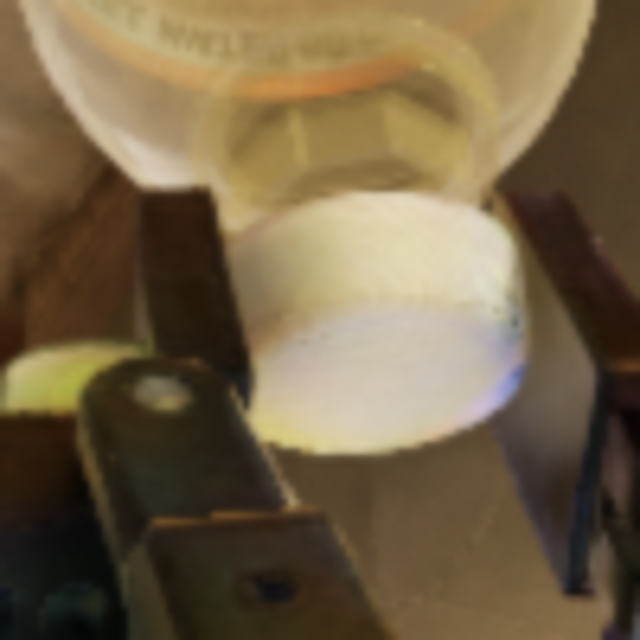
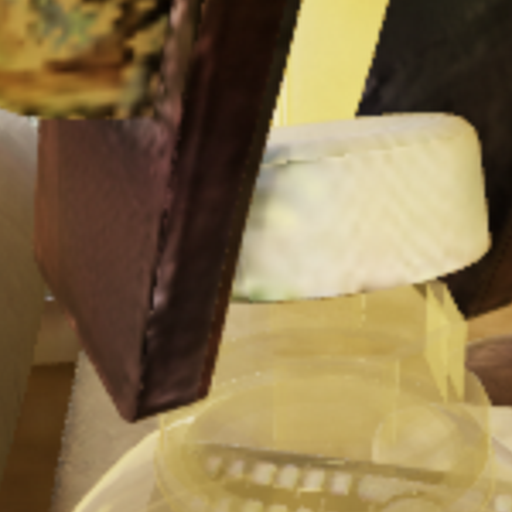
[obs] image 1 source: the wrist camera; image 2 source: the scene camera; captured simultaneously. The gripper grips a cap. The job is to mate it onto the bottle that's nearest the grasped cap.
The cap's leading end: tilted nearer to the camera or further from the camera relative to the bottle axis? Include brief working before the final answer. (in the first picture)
Leading end at [361, 280]
10 mm back along its center line: [372, 377]
If it were straight, that would be at [375, 365]
The difference has a component of 12.9 px further from the camera
At about 7.18 px/mm, that's 12.9 / 7.18 = 1.8 mm
Its tail end leans asin(1.8 / 10) = 10° that way, so its leading end points nearer to the camera
Answer: nearer

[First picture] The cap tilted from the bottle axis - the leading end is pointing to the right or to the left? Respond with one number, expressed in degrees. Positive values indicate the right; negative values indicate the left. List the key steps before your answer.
Leading end at [361, 280]
10 mm back along its center line: [372, 377]
If it were straight, that would be at [375, 365]
The difference has a component of 4.9 px to the left
At about 11.45 px/mm, that's 4.9 / 11.45 = 0.4 mm
Its tail end leans asin(0.4 / 10) = 2° that way, so its leading end points to the right
Answer: 2

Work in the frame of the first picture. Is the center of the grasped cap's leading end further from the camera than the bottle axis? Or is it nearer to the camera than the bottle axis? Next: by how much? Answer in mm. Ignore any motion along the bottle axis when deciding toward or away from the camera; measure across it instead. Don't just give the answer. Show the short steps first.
The first picture: leading end at [361, 280], bottle at [361, 239]
The second picture: leading end at [315, 259], bottle at [324, 305]
Let g be the gap along the axis, d the offset away from the first picture's camera, and s the offset to the right in the first picture
s ≈ -0.6 mm
In the first picture it looks 3.7 mm out along the axis: 0.73 g + 0.68 d = 3.7
In the second picture it looks -0.9 mm across the axis (right is positive): -0.77 d - 0.64 s = -0.9
Solving: g = 3.5 mm, d = 1.7 mm
Answer: 1.7 mm further
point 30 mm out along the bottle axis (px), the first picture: [404, 508]
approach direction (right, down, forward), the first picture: [-0.02, -0.70, 0.71]
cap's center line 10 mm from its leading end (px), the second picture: [302, 143]
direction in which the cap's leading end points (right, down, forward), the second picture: [0.12, 0.98, 0.16]
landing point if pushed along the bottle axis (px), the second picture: [315, 298]
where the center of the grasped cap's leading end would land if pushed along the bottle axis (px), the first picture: [357, 251]

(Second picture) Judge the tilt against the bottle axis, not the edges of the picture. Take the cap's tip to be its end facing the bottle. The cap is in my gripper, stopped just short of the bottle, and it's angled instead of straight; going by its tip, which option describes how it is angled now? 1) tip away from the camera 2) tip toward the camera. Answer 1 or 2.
2

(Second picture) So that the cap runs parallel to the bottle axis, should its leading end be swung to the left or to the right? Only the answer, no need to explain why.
left
